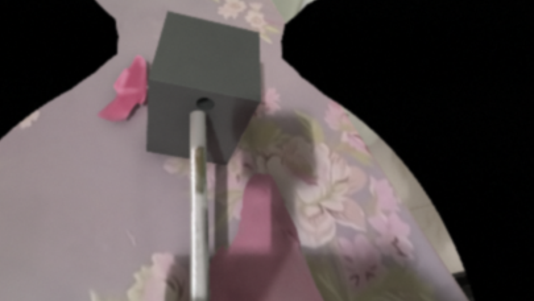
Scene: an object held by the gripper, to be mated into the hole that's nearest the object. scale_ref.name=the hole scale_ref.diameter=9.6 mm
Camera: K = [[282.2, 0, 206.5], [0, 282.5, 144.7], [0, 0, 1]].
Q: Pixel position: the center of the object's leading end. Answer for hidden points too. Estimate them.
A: [197, 114]
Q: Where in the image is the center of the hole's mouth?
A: [205, 104]
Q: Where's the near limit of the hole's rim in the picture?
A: [206, 97]
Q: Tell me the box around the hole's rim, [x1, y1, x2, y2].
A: [196, 97, 214, 110]
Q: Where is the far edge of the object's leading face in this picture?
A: [197, 117]
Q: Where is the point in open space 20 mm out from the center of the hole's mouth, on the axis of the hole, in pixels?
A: [201, 134]
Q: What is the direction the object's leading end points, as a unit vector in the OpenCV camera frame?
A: [-0.02, -0.93, 0.38]
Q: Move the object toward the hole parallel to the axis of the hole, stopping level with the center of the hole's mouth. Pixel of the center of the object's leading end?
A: [199, 106]
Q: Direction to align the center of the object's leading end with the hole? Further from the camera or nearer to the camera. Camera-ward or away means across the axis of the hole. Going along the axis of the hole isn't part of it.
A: nearer
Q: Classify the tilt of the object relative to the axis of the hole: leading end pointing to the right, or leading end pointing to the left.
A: left
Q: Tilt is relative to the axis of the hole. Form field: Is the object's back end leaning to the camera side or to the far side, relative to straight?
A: The back end leans 11° to the far side.
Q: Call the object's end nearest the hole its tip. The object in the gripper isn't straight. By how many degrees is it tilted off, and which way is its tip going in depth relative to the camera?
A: 11°, tip toward the camera
